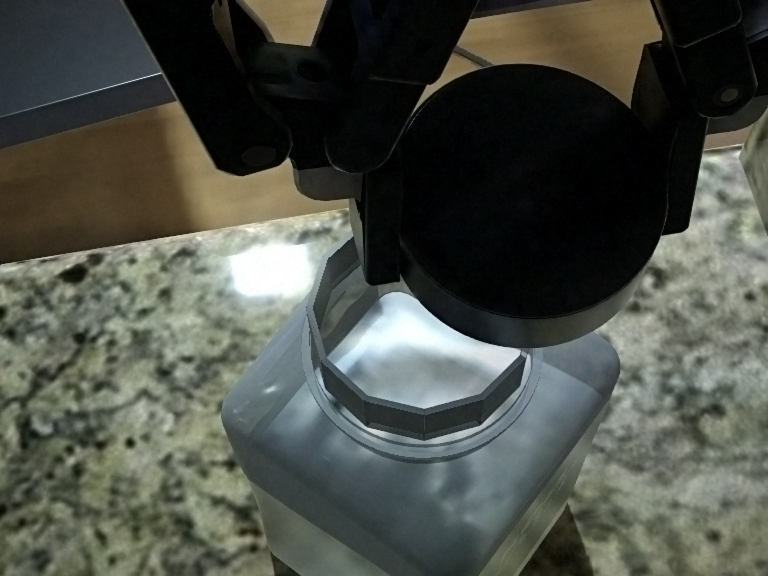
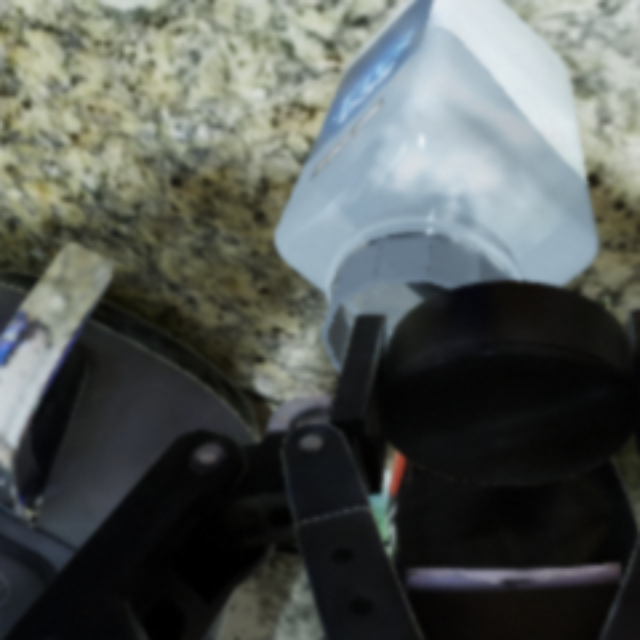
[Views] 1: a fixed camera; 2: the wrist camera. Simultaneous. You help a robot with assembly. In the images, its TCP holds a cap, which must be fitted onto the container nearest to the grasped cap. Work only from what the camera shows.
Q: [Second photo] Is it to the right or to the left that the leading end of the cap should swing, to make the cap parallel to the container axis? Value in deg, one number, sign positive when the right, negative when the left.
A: 1

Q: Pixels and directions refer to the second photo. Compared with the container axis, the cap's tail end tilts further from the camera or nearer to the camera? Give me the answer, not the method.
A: Further

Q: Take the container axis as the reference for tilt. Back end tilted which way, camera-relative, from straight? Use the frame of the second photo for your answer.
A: Away from the camera.

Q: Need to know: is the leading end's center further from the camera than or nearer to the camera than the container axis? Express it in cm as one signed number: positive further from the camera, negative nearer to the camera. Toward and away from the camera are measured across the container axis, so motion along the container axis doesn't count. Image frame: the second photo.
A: -1.16

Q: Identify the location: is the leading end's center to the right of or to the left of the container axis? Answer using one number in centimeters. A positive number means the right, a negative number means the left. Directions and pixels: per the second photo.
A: 2.13

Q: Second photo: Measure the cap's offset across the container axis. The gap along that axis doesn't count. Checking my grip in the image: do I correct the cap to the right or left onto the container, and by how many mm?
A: Left, 21.3 mm
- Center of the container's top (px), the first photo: (422, 306)
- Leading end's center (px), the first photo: (519, 224)
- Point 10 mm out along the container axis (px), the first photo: (422, 285)
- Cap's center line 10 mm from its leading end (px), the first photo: (524, 203)
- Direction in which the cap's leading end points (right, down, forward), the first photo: [0.00, 0.37, 0.93]
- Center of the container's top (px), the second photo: (419, 349)
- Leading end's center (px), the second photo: (509, 360)
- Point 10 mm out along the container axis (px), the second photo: (416, 378)
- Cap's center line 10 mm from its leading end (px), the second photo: (509, 396)
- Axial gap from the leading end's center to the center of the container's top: 1.22 cm
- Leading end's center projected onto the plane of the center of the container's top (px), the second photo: (509, 322)
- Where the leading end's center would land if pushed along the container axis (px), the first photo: (515, 251)
